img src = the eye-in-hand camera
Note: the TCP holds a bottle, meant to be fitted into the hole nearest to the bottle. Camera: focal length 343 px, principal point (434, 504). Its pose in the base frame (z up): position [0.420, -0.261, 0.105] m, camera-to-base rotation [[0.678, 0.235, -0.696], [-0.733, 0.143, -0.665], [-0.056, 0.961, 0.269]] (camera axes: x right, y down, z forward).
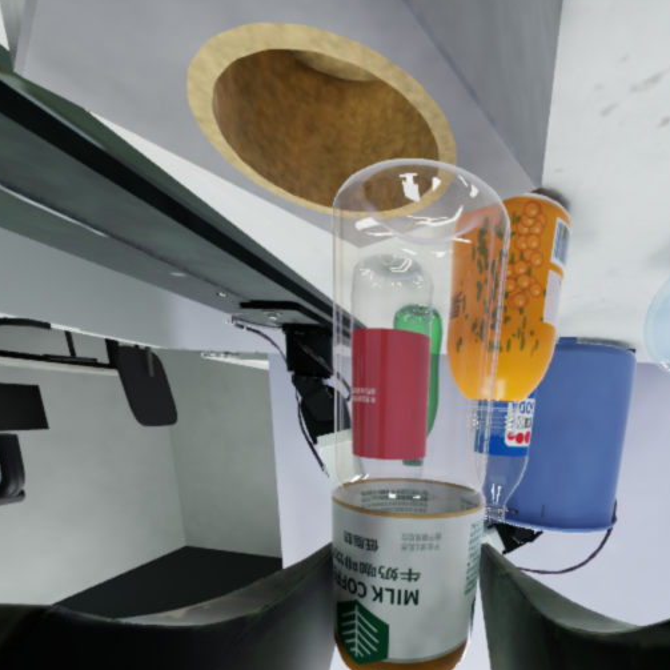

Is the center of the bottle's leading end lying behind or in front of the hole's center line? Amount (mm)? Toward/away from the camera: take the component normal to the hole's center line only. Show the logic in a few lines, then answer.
Leading end at (423, 208), hole at (335, 154)
Gap along the axis ≈ 8.0 mm
Pushed straight in, it lands at (424, 174)
Its miss has a component of 4.4 px away from the viewer
Scale that way ≈ 2.45 px/mm
Offset = 4.4 / 2.45 = 1.8 mm
Final answer: 1.8 mm behind

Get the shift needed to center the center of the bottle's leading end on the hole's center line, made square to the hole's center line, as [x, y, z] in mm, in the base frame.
[-11.9, 20.9, 0.0]

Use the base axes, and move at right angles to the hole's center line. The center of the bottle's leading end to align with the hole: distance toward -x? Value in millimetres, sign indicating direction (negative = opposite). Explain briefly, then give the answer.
Move to the right ≈ -24.0 mm, along [0.56, -0.83, 0.00]
Move away from the viewer ≈ -1.8 mm, along [-0.83, -0.56, 0.00]
x: -24.0 × 0.56 + -1.8 × -0.83 = -11.9 mm
Final answer: 11.9

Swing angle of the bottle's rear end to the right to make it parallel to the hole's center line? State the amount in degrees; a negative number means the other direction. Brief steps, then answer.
Leading end at (423, 208)
50 mm back along its center line: (414, 391)
If it were straight, that would be at (416, 391)
The difference has a component of 1.5 px to the left
At about 3.07 px/mm, that's 1.5 / 3.07 = 0.5 mm
Its rear end leans asin(0.5 / 50) = 1° that way, so its leading end points to the right
Final answer: 1

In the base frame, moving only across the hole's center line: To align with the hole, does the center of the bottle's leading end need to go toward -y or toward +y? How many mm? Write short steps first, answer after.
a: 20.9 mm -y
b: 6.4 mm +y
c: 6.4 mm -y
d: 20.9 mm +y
Move to the right ≈ -24.0 mm, along [0.56, -0.83, 0.00]
Move away from the viewer ≈ -1.8 mm, along [-0.83, -0.56, 0.00]
y: -24.0 × -0.83 + -1.8 × -0.56 = 20.9 mm
Final answer: d

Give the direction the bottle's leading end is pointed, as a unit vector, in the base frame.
[-0.01, -0.02, -1.00]

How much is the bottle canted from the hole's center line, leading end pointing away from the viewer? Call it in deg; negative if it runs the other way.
1

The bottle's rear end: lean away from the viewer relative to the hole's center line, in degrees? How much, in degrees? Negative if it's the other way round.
-1

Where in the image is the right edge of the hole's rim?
(438, 172)

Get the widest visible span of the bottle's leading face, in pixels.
158

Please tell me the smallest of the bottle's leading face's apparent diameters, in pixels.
92

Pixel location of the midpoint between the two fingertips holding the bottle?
(410, 531)

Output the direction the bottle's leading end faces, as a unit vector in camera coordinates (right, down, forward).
[0.06, -0.96, -0.25]

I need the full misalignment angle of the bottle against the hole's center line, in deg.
1
